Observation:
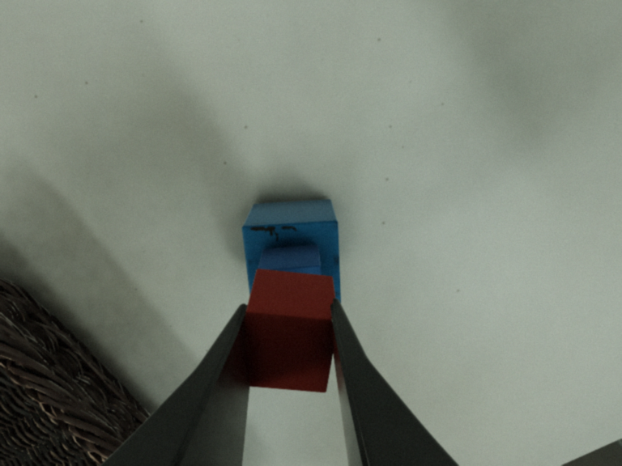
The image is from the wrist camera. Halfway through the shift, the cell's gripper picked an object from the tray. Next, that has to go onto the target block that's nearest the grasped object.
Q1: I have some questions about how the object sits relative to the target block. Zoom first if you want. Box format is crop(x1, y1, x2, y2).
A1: crop(200, 150, 430, 380)
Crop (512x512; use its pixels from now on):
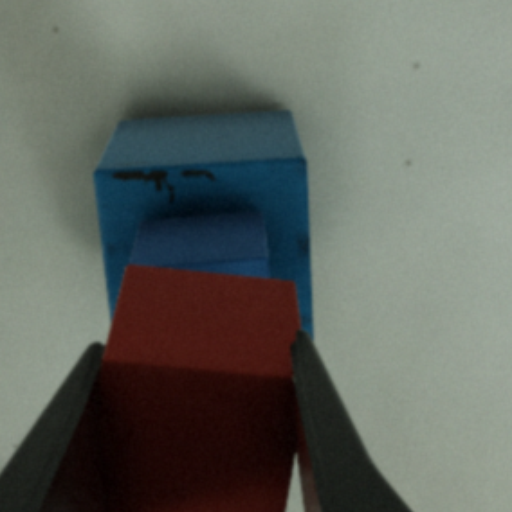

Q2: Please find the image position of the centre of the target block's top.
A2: (203, 327)

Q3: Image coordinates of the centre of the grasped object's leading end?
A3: (202, 344)

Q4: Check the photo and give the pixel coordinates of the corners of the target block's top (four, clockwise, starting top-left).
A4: (125, 268), (269, 257), (278, 383), (142, 393)

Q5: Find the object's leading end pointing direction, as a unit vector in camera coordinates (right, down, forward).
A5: [-0.01, -0.38, 0.93]

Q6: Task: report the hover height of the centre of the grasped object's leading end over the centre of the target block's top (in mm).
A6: 30 mm

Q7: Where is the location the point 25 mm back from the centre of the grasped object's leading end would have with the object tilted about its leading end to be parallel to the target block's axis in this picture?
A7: (196, 428)

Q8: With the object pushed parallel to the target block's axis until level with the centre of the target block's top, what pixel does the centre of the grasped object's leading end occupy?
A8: (207, 273)

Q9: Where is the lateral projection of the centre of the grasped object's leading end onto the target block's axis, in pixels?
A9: (198, 406)

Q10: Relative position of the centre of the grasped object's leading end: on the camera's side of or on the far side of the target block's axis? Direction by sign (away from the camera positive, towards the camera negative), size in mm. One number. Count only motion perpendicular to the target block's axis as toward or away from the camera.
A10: -12

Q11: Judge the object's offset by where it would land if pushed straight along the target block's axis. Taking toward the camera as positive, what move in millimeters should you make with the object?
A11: -12 mm

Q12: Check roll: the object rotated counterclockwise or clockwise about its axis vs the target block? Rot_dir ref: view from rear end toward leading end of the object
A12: clockwise

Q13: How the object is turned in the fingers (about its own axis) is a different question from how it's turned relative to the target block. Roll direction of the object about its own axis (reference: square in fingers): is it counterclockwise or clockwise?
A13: clockwise

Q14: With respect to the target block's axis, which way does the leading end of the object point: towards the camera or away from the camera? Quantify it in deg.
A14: towards, 4 degrees

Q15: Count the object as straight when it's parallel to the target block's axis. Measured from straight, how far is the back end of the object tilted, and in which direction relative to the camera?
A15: 4°, away from the camera

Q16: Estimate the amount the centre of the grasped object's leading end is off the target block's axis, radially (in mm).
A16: 12 mm
